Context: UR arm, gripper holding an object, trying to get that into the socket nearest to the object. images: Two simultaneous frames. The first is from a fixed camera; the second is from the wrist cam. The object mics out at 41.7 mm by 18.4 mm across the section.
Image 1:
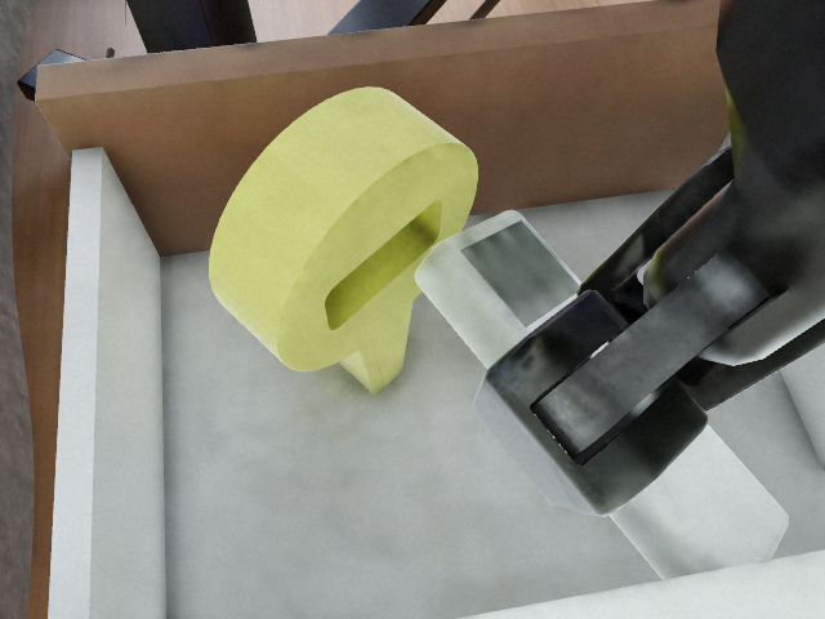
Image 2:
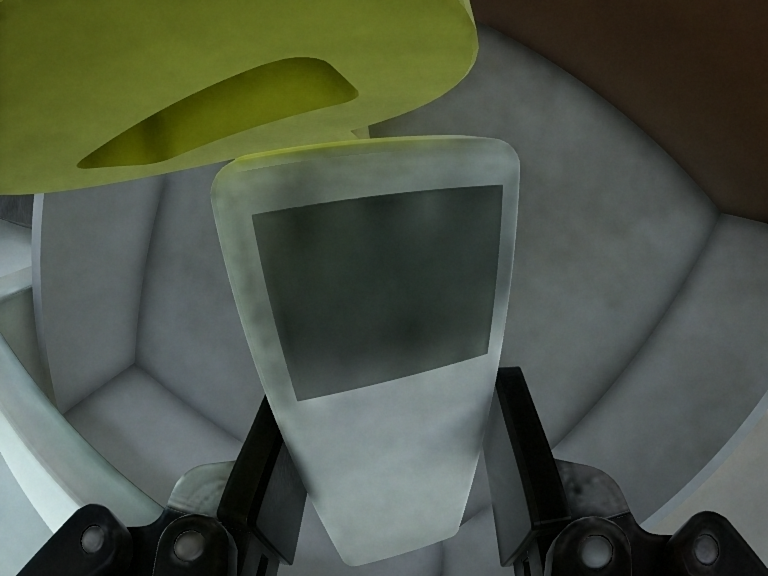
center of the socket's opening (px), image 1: (386, 265)
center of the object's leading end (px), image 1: (462, 238)
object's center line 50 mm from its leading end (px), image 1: (573, 367)
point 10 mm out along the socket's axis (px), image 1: (411, 286)
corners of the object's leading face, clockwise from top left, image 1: (435, 240), (513, 204), (485, 237), (408, 275)
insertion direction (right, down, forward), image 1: [-0.72, -0.62, 0.31]
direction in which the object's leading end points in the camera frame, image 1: [-0.62, -0.76, 0.19]
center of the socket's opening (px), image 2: (202, 124)
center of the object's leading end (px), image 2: (366, 140)
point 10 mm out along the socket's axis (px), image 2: (210, 186)
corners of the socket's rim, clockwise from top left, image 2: (66, 170), (312, 48), (366, 98), (157, 164)
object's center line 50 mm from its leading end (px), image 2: (386, 407)
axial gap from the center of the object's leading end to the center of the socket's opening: 8 mm
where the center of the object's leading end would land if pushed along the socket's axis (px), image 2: (358, 84)
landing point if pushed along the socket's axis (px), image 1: (442, 222)
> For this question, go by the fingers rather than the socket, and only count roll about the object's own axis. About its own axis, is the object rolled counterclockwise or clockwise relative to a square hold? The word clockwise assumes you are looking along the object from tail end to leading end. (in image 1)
clockwise
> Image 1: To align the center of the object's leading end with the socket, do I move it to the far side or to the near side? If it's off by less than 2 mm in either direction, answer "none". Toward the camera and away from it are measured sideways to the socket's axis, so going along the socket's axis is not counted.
near side
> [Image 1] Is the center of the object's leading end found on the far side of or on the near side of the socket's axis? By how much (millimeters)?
far side, 14 mm
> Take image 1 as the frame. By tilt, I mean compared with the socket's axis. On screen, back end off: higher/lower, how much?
Lower, 10°
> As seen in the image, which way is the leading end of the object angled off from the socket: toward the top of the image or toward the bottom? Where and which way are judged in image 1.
top
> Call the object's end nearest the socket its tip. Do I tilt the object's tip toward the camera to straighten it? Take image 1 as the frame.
No.
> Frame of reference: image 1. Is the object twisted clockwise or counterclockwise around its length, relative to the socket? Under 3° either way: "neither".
clockwise
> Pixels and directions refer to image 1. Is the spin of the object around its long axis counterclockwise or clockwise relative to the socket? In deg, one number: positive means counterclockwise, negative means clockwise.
-26
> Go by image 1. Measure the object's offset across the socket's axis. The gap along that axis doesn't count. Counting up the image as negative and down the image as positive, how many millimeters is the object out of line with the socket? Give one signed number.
-20 mm
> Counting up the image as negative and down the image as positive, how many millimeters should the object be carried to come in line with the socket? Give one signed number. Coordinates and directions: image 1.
+20 mm
